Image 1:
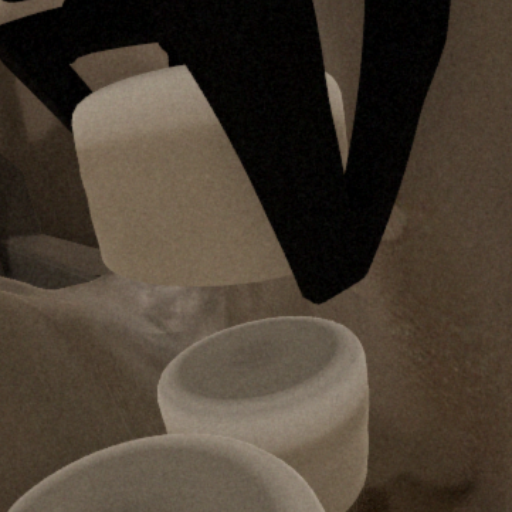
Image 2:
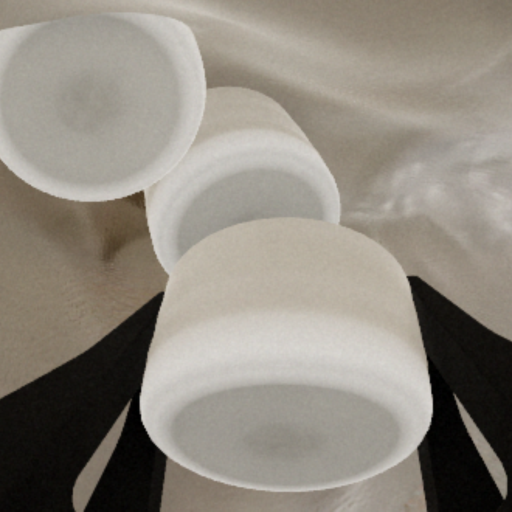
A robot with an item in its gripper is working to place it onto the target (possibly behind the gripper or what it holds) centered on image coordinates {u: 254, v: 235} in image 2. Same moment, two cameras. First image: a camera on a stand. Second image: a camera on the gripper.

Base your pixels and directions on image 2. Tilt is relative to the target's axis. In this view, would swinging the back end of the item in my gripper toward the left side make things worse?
Yes

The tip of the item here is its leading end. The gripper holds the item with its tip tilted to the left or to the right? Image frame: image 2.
The tip is tilted to the right.

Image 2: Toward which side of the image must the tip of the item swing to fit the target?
Left

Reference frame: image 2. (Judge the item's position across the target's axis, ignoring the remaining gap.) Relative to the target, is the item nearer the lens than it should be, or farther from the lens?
Nearer

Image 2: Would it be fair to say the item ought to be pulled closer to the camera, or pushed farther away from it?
pushed

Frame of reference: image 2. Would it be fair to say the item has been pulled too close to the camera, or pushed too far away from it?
pulled
